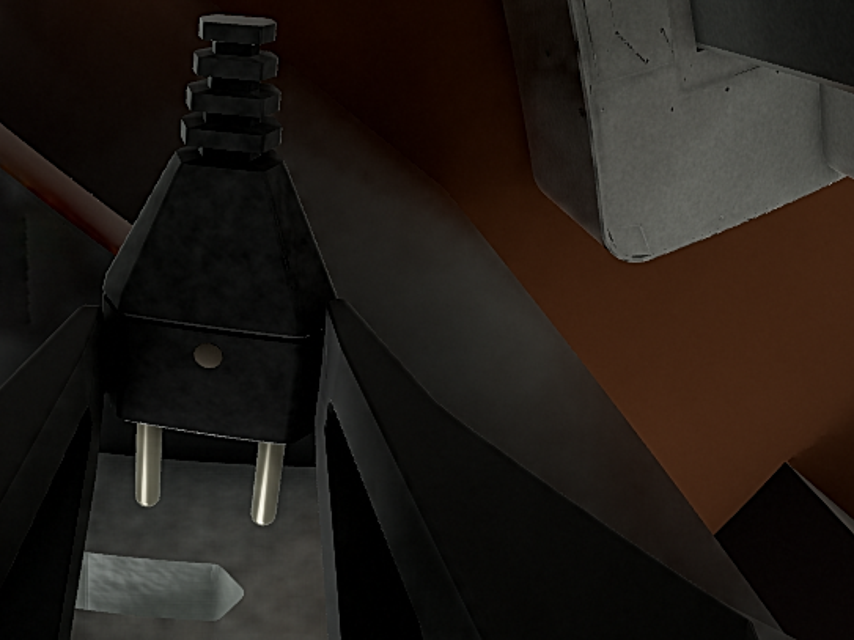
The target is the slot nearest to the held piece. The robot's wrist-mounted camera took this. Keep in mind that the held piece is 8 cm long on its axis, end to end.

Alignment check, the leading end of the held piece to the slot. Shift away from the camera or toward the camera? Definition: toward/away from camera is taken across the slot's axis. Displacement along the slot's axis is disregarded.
Away
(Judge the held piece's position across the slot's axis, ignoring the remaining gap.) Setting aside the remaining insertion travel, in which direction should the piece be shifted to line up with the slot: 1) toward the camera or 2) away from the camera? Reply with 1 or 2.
2
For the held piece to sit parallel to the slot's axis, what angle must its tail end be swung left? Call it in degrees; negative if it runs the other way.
-0.8
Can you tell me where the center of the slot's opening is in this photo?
[146, 586]
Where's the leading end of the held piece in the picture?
[204, 513]
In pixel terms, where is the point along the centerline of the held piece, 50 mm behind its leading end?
[223, 239]
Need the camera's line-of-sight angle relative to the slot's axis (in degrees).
42.8°
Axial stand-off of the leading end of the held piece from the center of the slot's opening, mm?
22.1 mm
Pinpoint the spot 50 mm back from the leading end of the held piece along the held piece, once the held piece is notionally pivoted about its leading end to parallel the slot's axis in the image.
[229, 239]
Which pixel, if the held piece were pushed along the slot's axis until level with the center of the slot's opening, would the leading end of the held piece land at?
[195, 600]
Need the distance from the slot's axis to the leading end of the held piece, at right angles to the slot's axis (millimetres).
9.2 mm
